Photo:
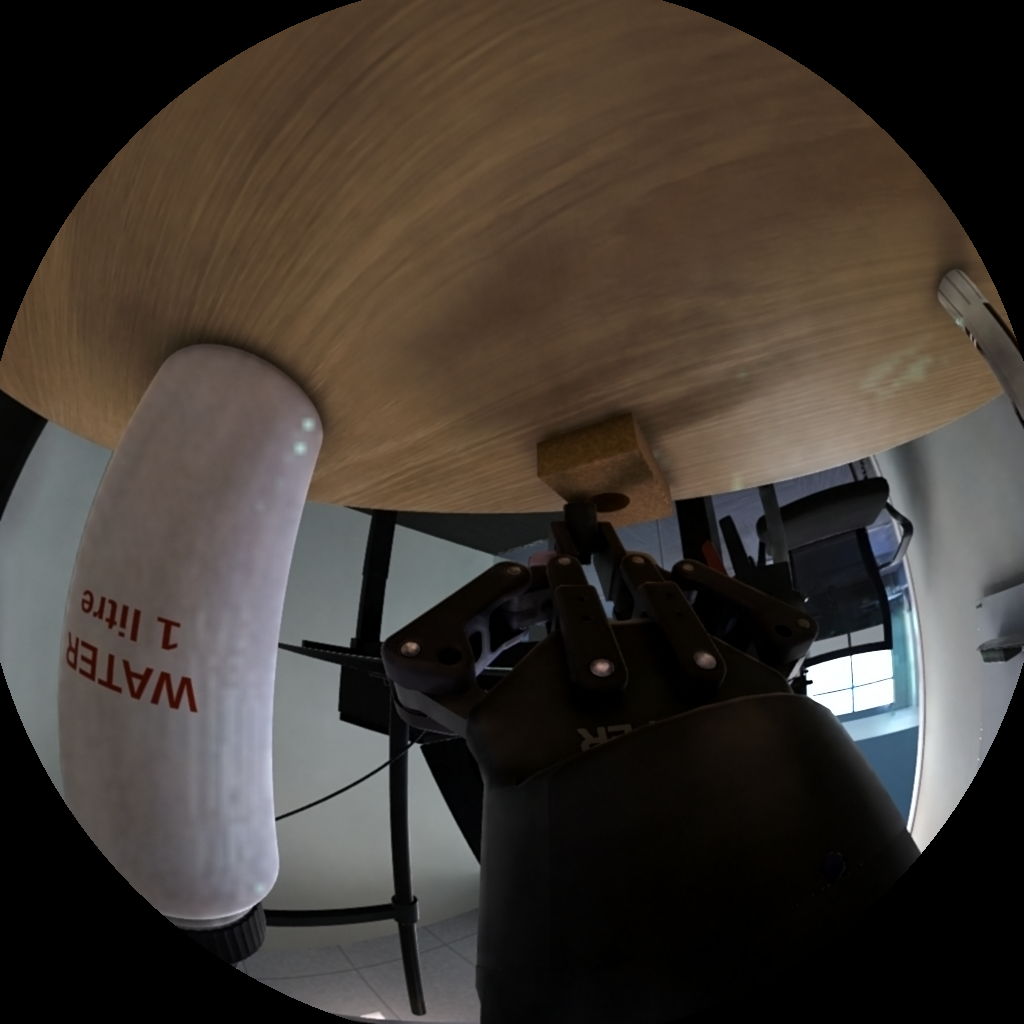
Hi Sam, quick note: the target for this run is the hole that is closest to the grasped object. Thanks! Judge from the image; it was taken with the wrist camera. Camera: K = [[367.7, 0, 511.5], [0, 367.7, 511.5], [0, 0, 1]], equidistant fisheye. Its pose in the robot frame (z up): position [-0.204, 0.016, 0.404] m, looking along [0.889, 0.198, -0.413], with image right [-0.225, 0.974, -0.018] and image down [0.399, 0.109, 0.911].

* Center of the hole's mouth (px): (607, 503)
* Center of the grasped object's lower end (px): (579, 505)
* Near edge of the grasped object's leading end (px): (578, 501)
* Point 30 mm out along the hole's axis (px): (612, 561)
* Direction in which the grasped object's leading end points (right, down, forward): [0.01, -0.99, 0.17]
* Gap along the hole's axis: 0.31 cm
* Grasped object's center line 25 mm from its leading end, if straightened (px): (582, 555)
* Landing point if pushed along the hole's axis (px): (579, 499)
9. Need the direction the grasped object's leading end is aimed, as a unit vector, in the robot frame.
[-0.24, -0.07, -0.97]
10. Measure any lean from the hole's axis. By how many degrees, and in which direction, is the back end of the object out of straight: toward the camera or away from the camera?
14°, away from the camera
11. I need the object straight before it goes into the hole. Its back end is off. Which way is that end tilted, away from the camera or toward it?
Away from the camera.
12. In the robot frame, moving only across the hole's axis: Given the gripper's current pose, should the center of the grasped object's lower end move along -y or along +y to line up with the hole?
+y
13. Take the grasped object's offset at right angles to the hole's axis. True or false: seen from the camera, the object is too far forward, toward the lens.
True
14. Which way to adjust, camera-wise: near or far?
Far.
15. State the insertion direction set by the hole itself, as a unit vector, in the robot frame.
[0.00, 0.00, -1.00]
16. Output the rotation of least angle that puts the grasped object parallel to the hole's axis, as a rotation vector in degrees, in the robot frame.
[4, -14, 0]
